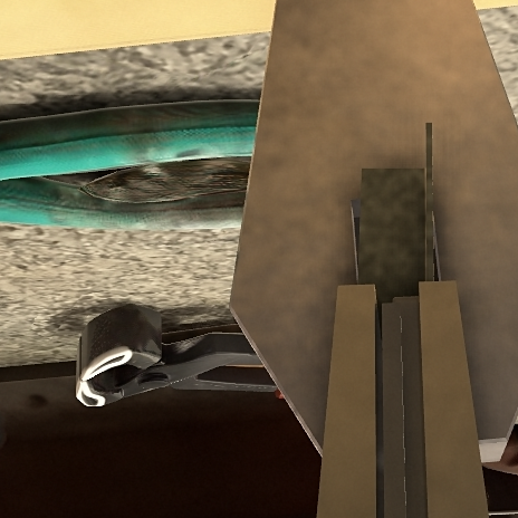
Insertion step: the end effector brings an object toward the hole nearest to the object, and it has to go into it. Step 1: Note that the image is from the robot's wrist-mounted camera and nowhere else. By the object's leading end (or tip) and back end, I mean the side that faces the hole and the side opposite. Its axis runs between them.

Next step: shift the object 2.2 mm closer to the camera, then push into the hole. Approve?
No. Tilt the object's back end 8 degrees closer to the camera, pivoting on its leading end. Twist it 6 degrees counterclockwise, as seen from its back end. Then make that move, and guide it straight in.

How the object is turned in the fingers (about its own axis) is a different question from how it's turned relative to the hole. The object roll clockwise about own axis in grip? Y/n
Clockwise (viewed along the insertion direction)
yes

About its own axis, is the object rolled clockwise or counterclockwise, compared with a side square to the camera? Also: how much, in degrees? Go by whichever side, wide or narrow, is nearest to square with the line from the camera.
5 degrees clockwise

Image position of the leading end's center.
x=396, y=256

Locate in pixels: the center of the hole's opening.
x=399, y=291

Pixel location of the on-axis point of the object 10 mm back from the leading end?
x=393, y=219

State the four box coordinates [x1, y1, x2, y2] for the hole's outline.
[350, 192, 454, 398]

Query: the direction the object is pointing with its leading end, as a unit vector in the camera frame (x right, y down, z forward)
[0.07, 0.60, 0.80]

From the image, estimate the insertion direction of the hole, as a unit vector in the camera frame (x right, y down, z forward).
[0.06, 0.48, 0.87]

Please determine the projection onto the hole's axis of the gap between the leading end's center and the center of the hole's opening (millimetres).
7.5

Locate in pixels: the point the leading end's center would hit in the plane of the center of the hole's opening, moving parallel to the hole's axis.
x=397, y=274

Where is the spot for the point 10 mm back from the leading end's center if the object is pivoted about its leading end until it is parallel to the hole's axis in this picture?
x=394, y=230

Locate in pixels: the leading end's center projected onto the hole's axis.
x=398, y=274
